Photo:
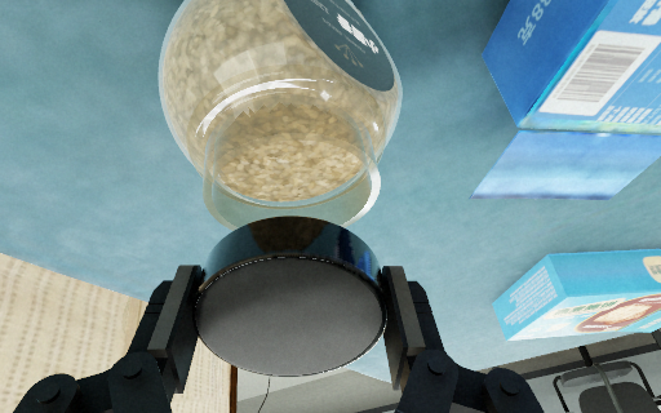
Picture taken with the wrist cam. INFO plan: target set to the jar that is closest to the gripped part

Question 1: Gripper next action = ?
Swing the gripped part's back end 5° to the right and 18° further from the camera, pivoting on its leading end. Shift the gripped part 2.7 mm to the right and 28.1 mm nearer to the camera. Then slide it straight on.
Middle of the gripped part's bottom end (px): [293, 284]
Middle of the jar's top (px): [293, 196]
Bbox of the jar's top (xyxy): [203, 133, 380, 241]
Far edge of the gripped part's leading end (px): [296, 337]
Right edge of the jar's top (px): [380, 189]
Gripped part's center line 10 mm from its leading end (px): [292, 305]
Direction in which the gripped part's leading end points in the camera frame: [-0.04, -0.60, 0.80]
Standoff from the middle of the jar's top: 20.0 mm
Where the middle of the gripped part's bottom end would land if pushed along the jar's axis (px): [290, 238]
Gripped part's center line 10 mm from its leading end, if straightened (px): [295, 309]
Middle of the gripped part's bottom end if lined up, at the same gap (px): [298, 246]
